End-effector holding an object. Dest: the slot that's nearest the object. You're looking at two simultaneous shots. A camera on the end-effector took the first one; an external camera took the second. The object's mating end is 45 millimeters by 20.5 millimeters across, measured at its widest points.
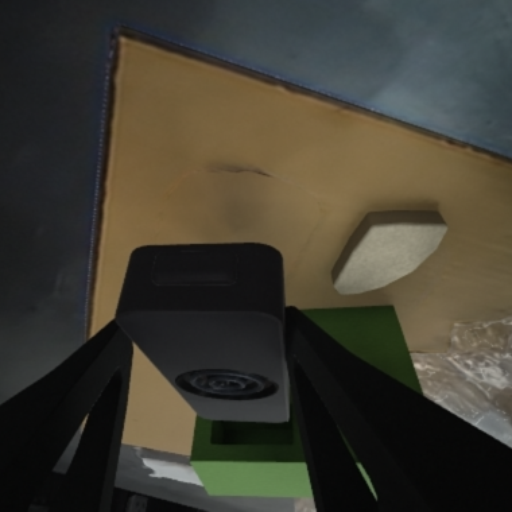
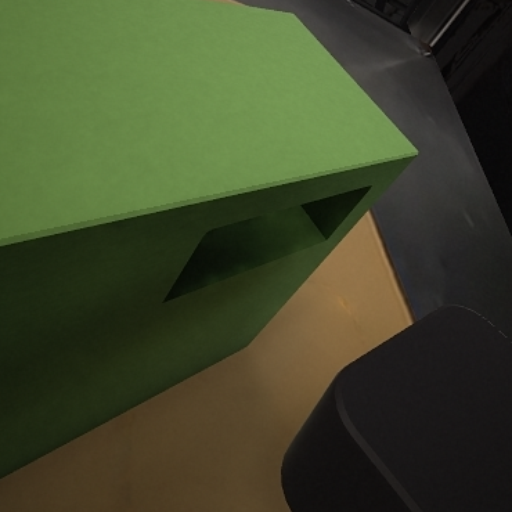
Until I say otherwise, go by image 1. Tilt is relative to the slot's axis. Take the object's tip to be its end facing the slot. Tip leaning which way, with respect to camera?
Away from the camera.
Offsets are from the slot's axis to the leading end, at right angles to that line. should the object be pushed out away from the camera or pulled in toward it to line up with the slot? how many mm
pushed out away from the camera, 1.7 mm
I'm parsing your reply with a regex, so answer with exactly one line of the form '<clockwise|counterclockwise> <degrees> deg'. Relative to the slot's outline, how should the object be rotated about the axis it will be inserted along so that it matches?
counterclockwise 2 deg
